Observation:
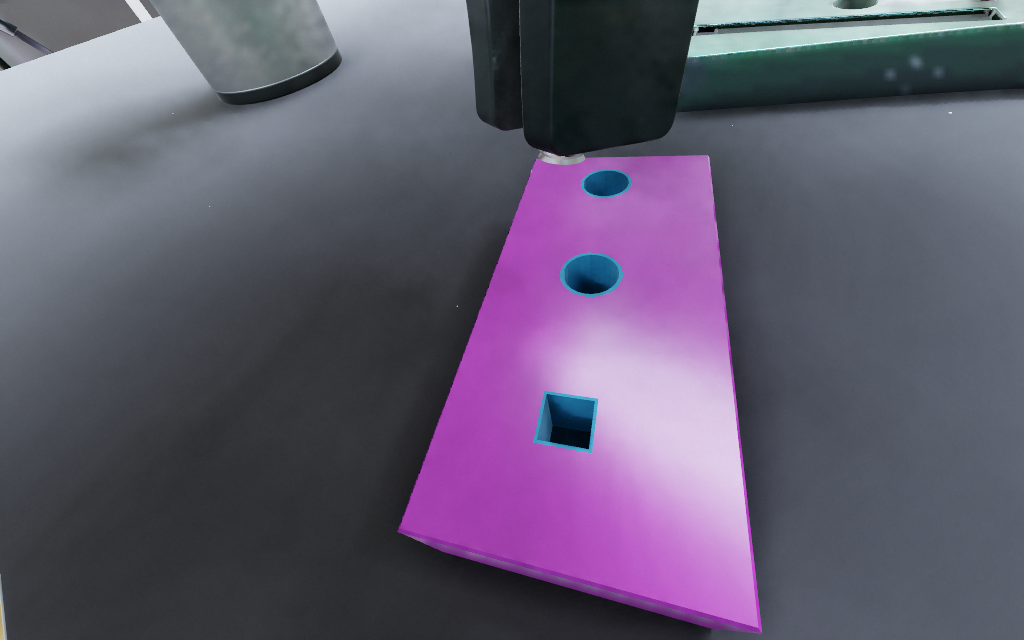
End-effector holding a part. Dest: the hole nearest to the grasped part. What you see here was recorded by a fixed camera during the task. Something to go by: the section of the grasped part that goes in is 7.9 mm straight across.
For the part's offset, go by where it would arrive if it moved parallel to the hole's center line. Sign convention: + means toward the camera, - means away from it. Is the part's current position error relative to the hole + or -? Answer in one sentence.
The error is -.
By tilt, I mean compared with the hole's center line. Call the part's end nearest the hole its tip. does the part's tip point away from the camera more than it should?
no
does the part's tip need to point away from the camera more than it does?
yes
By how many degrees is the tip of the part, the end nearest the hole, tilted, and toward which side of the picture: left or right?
8.3° to the left
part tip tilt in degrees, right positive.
-8.3
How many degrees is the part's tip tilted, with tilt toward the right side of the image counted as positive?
-8.3°
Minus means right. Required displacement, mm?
-4.9 mm
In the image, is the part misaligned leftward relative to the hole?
Yes
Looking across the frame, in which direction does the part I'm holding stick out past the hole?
To the left.
